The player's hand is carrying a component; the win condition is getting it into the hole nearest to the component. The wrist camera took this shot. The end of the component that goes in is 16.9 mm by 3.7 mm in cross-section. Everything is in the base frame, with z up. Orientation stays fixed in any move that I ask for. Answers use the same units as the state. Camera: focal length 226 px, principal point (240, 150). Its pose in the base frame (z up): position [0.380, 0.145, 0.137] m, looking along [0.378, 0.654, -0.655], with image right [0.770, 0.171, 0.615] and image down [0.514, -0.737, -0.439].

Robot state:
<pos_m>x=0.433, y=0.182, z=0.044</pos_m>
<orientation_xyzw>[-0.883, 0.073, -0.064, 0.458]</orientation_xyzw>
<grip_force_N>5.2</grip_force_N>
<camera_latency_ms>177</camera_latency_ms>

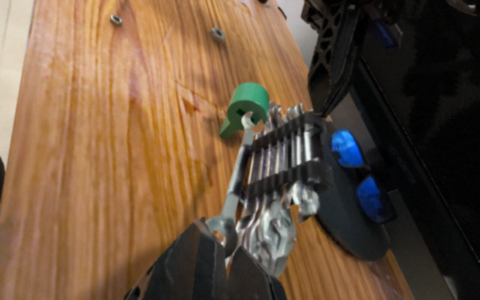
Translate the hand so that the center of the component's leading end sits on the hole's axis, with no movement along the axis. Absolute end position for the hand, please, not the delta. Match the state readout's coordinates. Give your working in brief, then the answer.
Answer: Now at x=0.433, y=0.182, z=0.044
Move by x=-0.001, y=0.000, z=-0.011
x: 0.433 - 0.001 = 0.432
y: 0.182 + 0.000 = 0.182
z: 0.044 - 0.011 = 0.033
So: x=0.432, y=0.182, z=0.033
